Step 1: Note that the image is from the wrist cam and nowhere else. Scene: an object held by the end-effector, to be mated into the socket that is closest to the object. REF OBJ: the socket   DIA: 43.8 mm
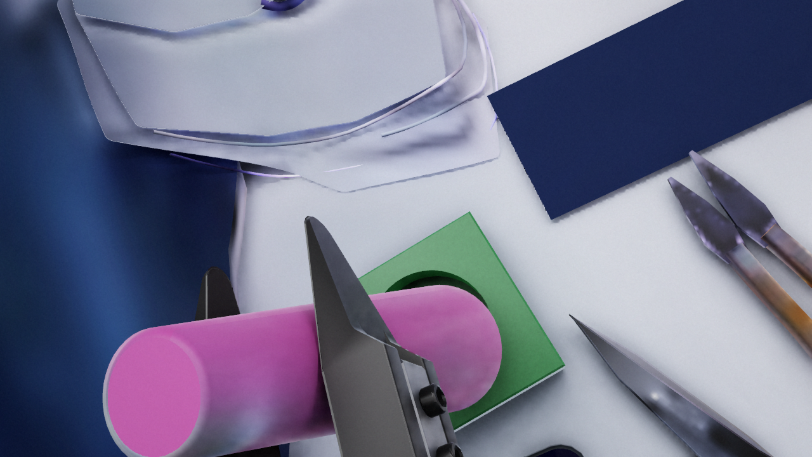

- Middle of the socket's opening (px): (430, 332)
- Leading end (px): (440, 348)
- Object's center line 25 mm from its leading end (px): (412, 353)
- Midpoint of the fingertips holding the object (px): (263, 243)
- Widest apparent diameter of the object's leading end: 128 px
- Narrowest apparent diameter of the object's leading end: 119 px
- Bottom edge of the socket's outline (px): (430, 397)
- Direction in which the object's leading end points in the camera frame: [0.36, 0.11, 0.93]

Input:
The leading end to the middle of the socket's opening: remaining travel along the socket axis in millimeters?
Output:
Can't tell exactly when looking along the axis: roughly 14 to 39 mm. A side view would settle it.
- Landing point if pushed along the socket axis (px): (449, 352)

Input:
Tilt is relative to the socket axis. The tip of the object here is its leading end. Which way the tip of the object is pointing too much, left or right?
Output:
It points too much to the right.

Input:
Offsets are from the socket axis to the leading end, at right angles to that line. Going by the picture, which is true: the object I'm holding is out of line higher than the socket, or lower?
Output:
lower

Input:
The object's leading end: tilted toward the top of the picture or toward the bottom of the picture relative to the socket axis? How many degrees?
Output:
7° up

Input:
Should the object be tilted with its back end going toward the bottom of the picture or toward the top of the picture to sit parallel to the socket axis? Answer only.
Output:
Up

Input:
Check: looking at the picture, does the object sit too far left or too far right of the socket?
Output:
Too far right

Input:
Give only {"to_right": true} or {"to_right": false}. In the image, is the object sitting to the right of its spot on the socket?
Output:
{"to_right": true}
